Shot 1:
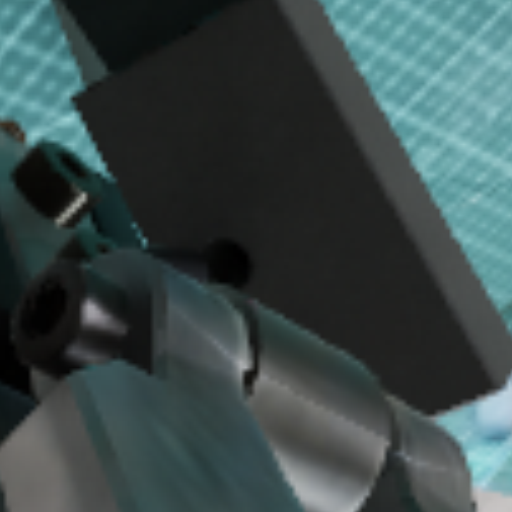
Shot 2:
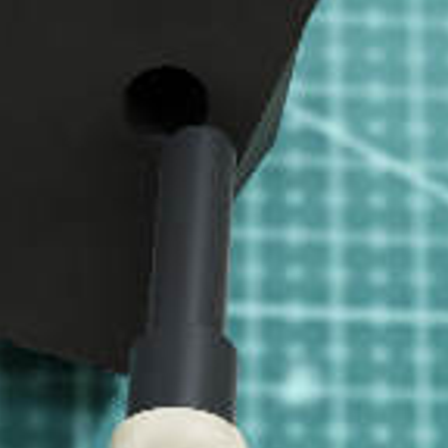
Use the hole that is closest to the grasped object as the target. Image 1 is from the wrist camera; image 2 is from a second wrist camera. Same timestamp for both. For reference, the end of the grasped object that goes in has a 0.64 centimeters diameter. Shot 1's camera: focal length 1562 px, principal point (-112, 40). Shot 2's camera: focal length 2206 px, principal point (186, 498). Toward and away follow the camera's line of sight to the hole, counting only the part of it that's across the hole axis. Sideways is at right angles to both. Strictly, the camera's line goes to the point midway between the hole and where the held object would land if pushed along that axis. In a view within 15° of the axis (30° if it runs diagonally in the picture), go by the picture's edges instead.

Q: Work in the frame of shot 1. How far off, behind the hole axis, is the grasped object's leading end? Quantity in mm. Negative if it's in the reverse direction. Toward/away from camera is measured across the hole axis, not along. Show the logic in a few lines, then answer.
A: Shot 1: leading end at (190, 272), hole at (223, 267)
Shot 2: leading end at (199, 146), hole at (165, 104)
Let g be the gap along the axis, d the offset away from shot 1's camera, and s the offset downward in shot 1
s ≈ -1.7 mm
In shot 1 it looks 4.1 mm out along the axis: 0.35 g + 0.94 d + 0.01 s = 4.1
In shot 2 it looks 3.6 mm out along the axis: 0.55 g + 0.27 d - 0.79 s = 3.6
Solving: g = 2.4 mm, d = 3.5 mm
So: 3.5

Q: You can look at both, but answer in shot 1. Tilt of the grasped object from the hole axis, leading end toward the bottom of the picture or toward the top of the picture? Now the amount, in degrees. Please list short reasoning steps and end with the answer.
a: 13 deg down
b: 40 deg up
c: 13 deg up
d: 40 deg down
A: Leading end at (190, 272)
10 mm back along its center line: (157, 270)
If it were straight, that would be at (165, 286)
The difference has a component of 18.4 px toward the top of the picture
At about 7.92 px/mm, that's 18.4 / 7.92 = 2.3 mm
Its rear end leans asin(2.3 / 10) = 13° that way, so its leading end points toward the bottom of the picture
So: a
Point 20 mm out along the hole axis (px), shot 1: (175, 296)
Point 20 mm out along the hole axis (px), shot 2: (169, 244)
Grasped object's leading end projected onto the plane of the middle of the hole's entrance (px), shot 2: (198, 130)
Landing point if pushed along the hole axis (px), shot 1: (196, 268)
